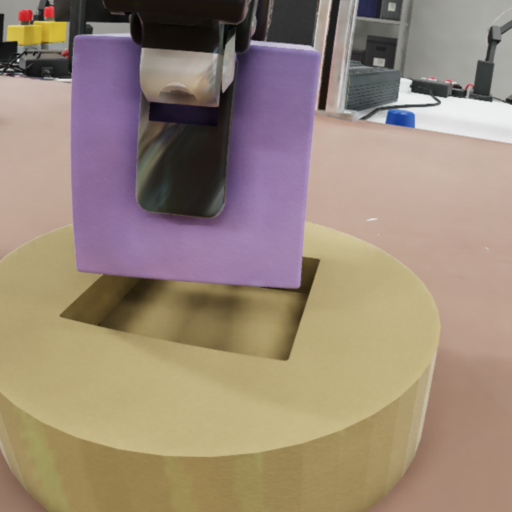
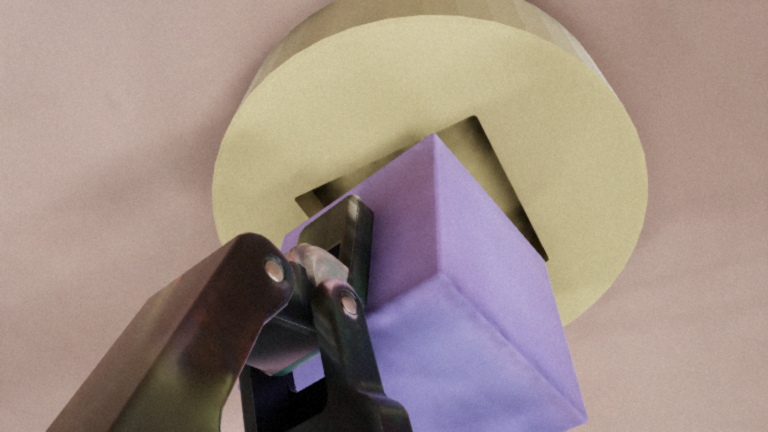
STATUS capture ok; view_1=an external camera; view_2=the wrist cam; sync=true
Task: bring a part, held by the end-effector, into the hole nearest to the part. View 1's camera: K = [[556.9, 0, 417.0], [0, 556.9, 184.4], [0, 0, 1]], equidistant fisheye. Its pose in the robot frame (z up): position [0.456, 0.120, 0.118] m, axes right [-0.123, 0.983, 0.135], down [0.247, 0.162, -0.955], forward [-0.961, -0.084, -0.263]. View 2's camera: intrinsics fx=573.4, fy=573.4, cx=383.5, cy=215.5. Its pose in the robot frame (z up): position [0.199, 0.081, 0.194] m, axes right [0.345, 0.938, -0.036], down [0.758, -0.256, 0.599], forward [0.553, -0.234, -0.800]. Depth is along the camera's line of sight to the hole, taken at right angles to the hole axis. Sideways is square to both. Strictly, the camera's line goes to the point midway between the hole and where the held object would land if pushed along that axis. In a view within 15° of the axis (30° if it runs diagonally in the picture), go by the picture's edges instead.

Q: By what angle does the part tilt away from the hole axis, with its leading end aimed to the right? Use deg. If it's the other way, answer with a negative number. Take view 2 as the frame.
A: +0.6
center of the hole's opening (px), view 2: (425, 230)
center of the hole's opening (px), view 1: (202, 285)
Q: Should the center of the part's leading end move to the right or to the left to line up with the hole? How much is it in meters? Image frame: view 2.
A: right, 0.0038 m
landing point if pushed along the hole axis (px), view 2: (414, 223)
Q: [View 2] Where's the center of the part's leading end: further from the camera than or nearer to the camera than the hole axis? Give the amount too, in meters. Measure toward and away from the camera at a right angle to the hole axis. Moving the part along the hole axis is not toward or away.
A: nearer, 0.0031 m
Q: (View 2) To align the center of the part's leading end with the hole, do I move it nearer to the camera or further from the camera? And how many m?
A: further, 0.0031 m
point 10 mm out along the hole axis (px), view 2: (426, 248)
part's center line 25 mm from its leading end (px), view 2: (414, 301)
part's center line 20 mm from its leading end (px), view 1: (201, 178)
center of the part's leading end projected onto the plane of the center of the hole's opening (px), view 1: (200, 278)
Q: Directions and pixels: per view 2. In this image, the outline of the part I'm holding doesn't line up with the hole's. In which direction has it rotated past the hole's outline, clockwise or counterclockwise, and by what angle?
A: Counterclockwise, 10.8°.
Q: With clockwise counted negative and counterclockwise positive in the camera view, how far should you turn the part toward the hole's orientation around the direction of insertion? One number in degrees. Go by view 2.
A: -10.8°
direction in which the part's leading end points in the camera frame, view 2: [0.05, -0.58, 0.81]
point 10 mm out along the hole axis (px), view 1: (202, 256)
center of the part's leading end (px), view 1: (200, 240)
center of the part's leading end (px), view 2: (414, 247)
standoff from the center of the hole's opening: 0.0130 m
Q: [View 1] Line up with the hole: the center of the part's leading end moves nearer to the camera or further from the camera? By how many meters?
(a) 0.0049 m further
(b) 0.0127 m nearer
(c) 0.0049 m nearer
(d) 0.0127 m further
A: c
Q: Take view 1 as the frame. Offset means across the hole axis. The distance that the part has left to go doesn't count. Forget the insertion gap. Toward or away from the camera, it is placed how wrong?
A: Too far away from the camera
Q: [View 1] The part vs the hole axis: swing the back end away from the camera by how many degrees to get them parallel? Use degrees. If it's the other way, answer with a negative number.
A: -1.2
